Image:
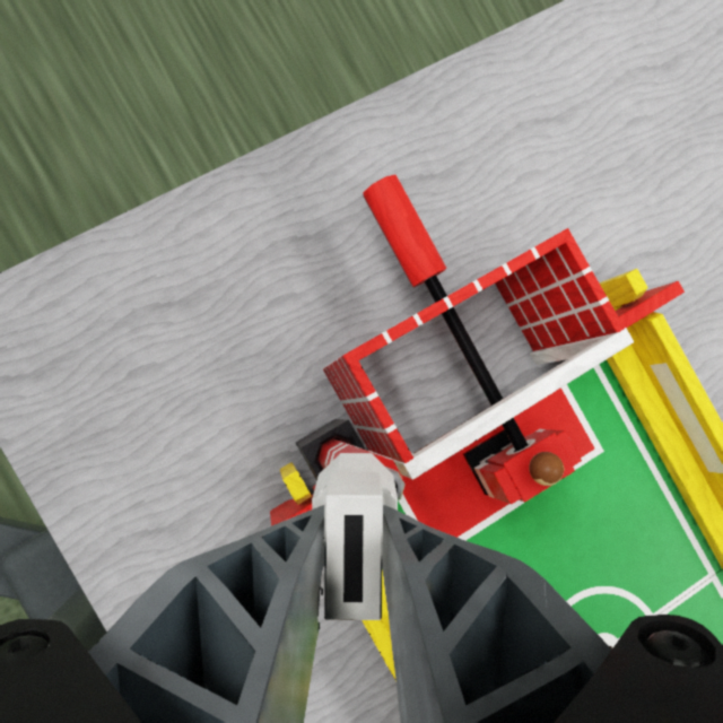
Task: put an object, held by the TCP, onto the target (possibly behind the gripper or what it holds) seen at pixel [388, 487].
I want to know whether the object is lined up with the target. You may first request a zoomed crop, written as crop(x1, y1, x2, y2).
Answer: crop(270, 410, 460, 600)
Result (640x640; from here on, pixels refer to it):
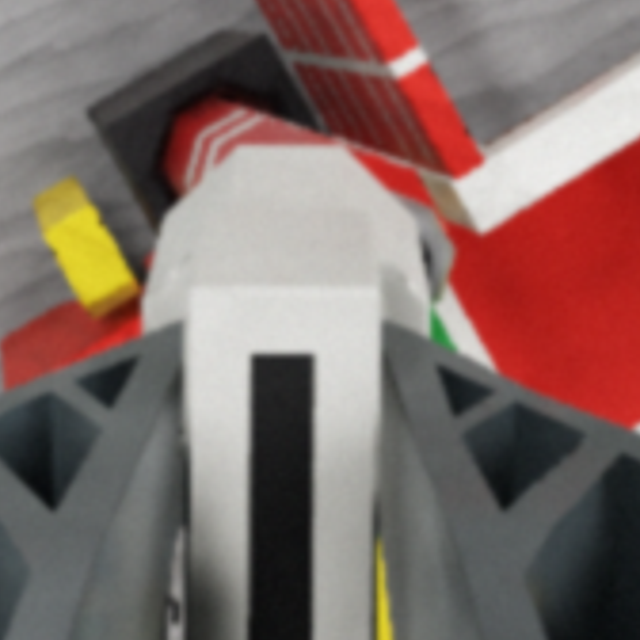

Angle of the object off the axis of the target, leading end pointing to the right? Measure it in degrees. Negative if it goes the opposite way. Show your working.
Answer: Leading end at (289, 267)
30 mm back along its center line: (283, 438)
If it were straight, that would be at (379, 340)
The difference has a component of 93.4 px to the left
At about 19.75 px/mm, that's 93.4 / 19.75 = 4.7 mm
Its back end leans asin(4.7 / 30) = 9° that way, so its leading end points to the right
=> 9

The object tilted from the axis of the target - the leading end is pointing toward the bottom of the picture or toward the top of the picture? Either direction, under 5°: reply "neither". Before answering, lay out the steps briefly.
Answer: Leading end at (289, 267)
30 mm back along its center line: (283, 438)
If it were straight, that would be at (379, 340)
The difference has a component of 97.9 px toward the bottom of the picture
At about 20.39 px/mm, that's 97.9 / 20.39 = 4.8 mm
Its back end leans asin(4.8 / 30) = 9° that way, so its leading end points toward the top of the picture
=> up

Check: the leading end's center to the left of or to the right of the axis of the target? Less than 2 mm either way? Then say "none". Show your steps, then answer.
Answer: Leading end at (289, 267), target at (399, 262)
Gap along the axis ≈ 1.8 mm
Pushed straight on, it lands at (285, 264)
Its miss has a component of 114.1 px to the left
Scale that way ≈ 15.11 px/mm
Offset = 114.1 / 15.11 = 7.6 mm
=> left
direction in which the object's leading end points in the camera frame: [0.00, -0.08, 1.00]
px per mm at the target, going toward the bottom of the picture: 15.5
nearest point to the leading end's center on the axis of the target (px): (405, 265)
